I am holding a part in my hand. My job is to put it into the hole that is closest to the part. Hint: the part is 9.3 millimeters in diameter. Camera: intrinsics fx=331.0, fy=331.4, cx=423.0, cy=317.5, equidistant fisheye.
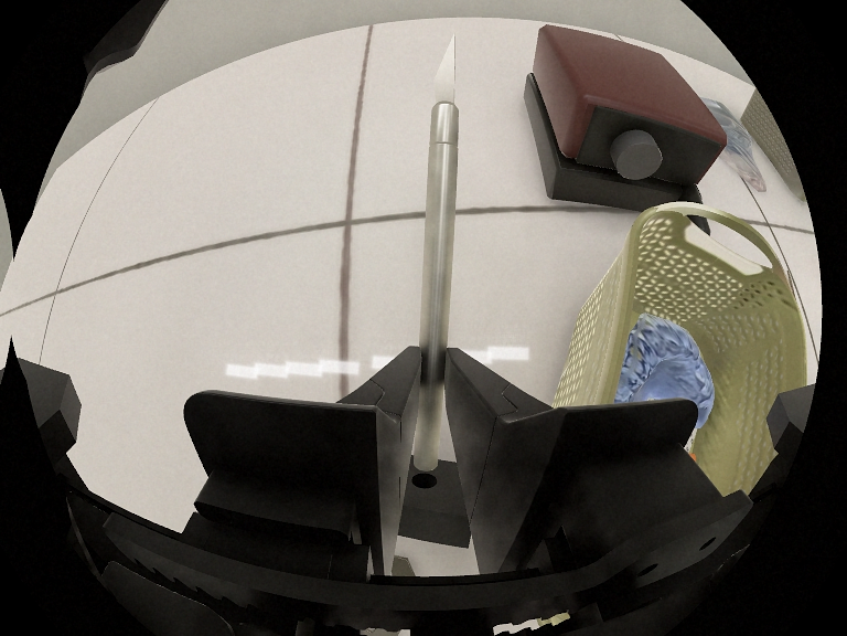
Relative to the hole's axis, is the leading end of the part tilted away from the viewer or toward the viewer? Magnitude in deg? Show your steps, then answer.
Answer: Leading end at [425, 465]
50 mm back along its center line: [433, 343]
If it were straight, that would be at [433, 342]
The difference has a component of 0.9 px toward the viewer
At about 0.8 px/mm, that's 0.9 / 0.8 = 1.1 mm
Its rear end leans asin(1.1 / 50) = 1° that way, so its leading end points away from the viewer
Answer: Away, 1°
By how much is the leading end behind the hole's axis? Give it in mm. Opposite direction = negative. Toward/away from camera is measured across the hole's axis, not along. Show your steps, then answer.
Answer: Leading end at [425, 465], hole at [424, 480]
Gap along the axis ≈ 10.3 mm
Pushed straight in, it lands at [424, 484]
Its miss has a component of 4.2 px toward the viewer
Scale that way ≈ 1.5 px/mm
Offset = 4.2 / 1.5 = 2.8 mm
Answer: -2.8
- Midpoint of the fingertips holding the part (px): [429, 361]
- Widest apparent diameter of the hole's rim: 26 px
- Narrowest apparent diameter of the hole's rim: 16 px
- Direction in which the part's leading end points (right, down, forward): [-0.05, 0.98, 0.21]
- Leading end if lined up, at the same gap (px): [425, 461]
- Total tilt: 1°
